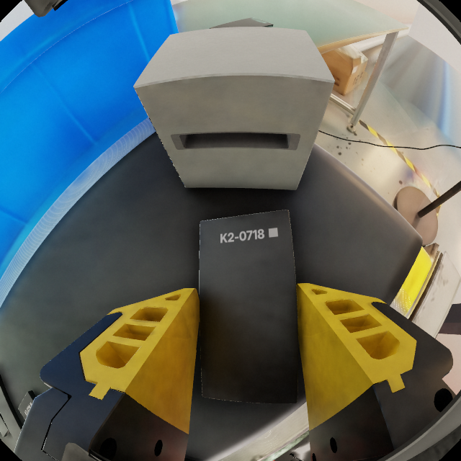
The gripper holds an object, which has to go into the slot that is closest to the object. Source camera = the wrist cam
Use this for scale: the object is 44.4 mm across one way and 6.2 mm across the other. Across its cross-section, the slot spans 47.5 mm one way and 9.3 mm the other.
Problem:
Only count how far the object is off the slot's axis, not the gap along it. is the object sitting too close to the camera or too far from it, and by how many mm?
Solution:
too far from the camera, 27.4 mm
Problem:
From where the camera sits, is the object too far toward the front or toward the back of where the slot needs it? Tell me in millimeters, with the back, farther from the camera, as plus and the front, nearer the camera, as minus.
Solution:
+27.4 mm
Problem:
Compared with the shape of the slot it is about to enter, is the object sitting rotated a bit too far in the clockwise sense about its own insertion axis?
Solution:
No
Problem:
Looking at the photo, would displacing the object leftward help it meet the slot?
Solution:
Yes
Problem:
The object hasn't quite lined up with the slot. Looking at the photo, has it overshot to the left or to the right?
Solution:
It has overshot to the right.
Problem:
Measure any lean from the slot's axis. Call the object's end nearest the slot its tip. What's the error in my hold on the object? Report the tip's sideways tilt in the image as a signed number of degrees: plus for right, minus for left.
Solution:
-5°
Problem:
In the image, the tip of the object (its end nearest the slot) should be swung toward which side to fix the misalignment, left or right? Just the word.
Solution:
right
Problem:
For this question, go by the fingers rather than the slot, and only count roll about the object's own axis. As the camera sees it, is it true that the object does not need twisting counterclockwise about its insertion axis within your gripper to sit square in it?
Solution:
Yes
